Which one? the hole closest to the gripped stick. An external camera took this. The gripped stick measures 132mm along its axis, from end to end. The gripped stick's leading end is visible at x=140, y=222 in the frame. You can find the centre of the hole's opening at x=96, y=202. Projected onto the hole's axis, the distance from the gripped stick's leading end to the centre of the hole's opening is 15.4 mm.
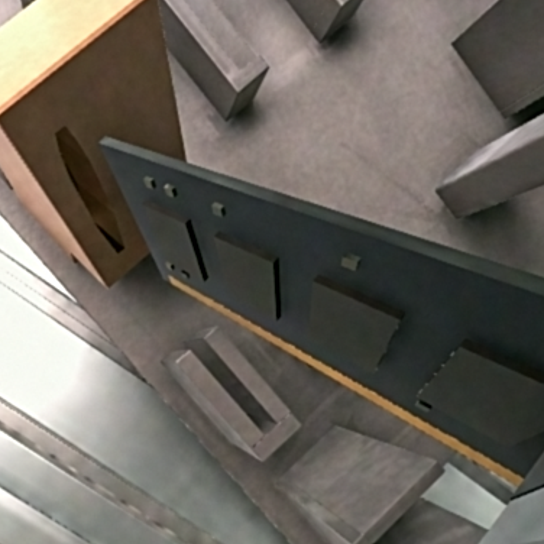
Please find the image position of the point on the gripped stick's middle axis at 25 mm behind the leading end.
x=259, y=279

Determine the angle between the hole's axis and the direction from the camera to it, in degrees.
43

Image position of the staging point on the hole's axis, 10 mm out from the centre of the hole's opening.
x=126, y=226

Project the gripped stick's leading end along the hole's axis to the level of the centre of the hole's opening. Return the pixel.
x=90, y=182

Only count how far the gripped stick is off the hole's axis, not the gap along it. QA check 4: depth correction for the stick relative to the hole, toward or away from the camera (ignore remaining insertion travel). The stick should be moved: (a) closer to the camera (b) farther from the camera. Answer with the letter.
b

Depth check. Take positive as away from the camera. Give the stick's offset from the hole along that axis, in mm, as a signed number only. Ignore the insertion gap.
-3.9

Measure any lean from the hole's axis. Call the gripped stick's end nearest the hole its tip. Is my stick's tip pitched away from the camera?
Yes.

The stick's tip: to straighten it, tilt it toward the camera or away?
Toward, by 5°.

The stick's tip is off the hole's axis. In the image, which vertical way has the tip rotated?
Down

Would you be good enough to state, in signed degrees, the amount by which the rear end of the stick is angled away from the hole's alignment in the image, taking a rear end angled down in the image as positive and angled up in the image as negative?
-9°
